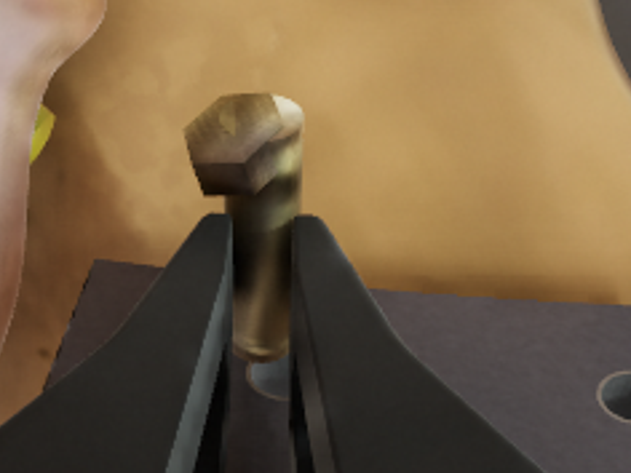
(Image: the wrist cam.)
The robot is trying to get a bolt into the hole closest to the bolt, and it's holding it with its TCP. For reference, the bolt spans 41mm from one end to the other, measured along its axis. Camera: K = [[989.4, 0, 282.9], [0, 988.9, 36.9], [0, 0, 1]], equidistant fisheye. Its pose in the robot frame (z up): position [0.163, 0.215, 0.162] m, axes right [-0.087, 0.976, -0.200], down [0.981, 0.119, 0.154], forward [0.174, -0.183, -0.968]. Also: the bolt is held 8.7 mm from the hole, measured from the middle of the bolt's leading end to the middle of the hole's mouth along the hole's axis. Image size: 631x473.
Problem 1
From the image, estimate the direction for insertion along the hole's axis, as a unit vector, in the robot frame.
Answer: [0.93, 0.00, -0.38]

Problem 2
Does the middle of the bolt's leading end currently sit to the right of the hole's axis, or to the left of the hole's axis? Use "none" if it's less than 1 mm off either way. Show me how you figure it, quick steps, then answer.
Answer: Leading end at x=260, y=344, hole at x=286, y=373
Gap along the axis ≈ 8.7 mm
Pushed straight in, it lands at x=261, y=384
Its miss has a component of 24.8 px left
Scale that way ≈ 7.21 px/mm
Offset = 24.8 / 7.21 = 3.4 mm
Final answer: Left

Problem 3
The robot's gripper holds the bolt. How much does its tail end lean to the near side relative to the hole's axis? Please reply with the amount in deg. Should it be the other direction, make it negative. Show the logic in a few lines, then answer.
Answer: If it were straight, the bolt would be seen about 40° from end-on
It's seen about 36° from end-on
Its tail end leans 40 - 36 = 4° to the near side, so its leading end points to the far side
Final answer: 4

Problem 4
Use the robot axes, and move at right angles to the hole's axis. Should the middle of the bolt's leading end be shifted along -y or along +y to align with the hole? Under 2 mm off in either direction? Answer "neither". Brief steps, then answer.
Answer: Move right ≈ 3.4 mm, along [-0.09, 0.97, -0.21]
Move to the far side ≈ 2.1 mm, along [-0.37, -0.23, -0.90]
y: 3.4 × 0.97 + 2.1 × -0.23 = 2.8 mm
Final answer: +y

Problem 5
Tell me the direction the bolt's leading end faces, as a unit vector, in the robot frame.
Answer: [0.90, -0.01, -0.45]

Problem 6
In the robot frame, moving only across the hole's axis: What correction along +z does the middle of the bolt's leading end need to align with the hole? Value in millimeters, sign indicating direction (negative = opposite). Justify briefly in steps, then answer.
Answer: Move right ≈ 3.4 mm, along [-0.09, 0.97, -0.21]
Move to the far side ≈ 2.1 mm, along [-0.37, -0.23, -0.90]
z: 3.4 × -0.21 + 2.1 × -0.9 = -2.6 mm
Final answer: -2.6

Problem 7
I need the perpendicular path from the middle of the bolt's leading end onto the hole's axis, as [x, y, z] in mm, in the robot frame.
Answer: [-1.1, 2.9, -2.6]

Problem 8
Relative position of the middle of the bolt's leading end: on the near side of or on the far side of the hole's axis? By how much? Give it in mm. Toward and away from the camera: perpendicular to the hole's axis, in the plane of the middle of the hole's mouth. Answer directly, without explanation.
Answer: 2.1 mm to the near side
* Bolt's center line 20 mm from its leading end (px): x=258, y=245
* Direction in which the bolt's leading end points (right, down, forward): [0.00, 0.81, 0.59]
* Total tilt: 4 deg
